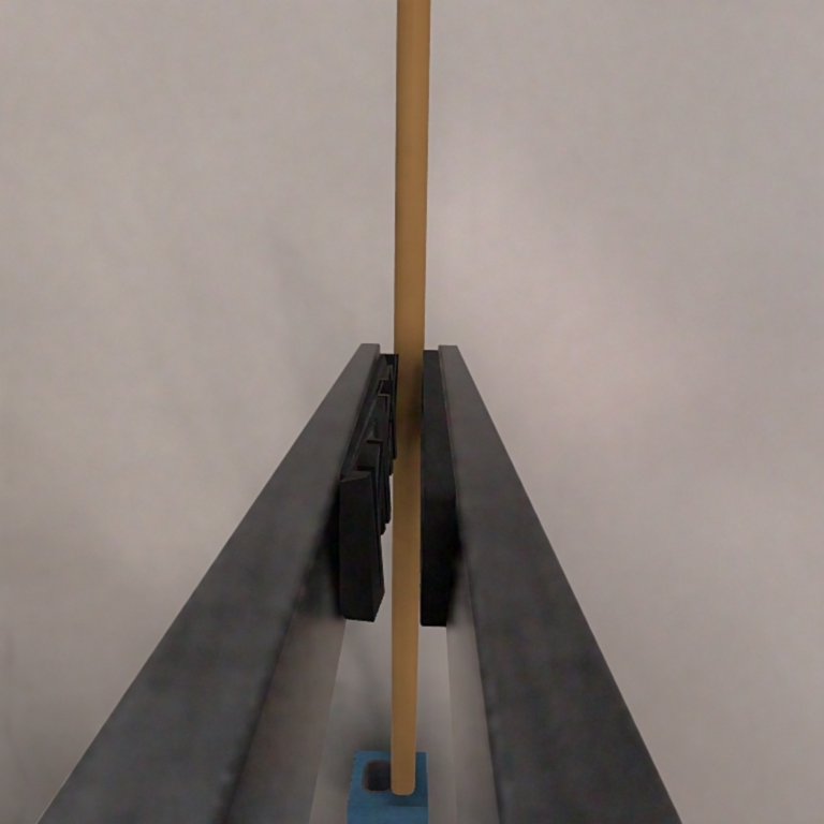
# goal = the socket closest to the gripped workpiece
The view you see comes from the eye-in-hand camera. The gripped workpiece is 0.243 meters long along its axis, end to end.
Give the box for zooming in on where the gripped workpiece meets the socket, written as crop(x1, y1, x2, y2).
crop(330, 664, 490, 824)
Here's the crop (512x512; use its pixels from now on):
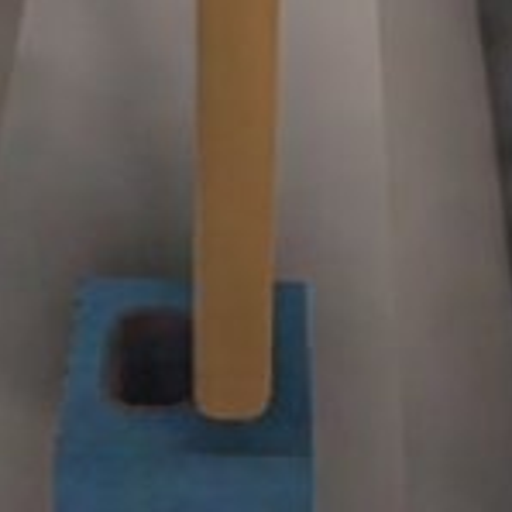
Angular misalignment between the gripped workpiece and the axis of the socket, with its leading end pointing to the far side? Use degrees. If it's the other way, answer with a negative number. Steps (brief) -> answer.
If it were straight, the gripped workpiece would be seen about 40° from end-on
It's seen about 31° from end-on
Its tail end leans 40 - 31 = 9° to the near side, so its leading end points to the far side
Final answer: 9
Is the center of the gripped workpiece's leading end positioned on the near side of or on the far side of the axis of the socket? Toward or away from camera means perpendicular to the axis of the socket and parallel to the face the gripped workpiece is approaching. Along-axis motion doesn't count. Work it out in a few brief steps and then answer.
Leading end at (232, 381), socket at (155, 358)
Gap along the axis ≈ 3.5 mm
Pushed straight in, it lands at (232, 414)
Its miss has a component of 59.9 px to the near side
Scale that way ≈ 10.75 px/mm
Offset = 59.9 / 10.75 = 5.6 mm
Final answer: Near side
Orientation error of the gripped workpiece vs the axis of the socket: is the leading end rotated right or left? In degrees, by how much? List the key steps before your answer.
Leading end at (232, 381)
30 mm back along its center line: (235, 140)
If it were straight, that would be at (234, 91)
The difference has a component of 0.1 px left
At about 11.37 px/mm, that's 0.1 / 11.37 = 0.0 mm
Its tail end leans asin(0.0 / 30) = 0° that way
Final answer: 0°
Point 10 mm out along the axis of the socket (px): (154, 267)
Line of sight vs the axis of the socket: 41°
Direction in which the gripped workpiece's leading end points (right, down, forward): [-0.02, 0.96, 0.29]
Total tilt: 9°
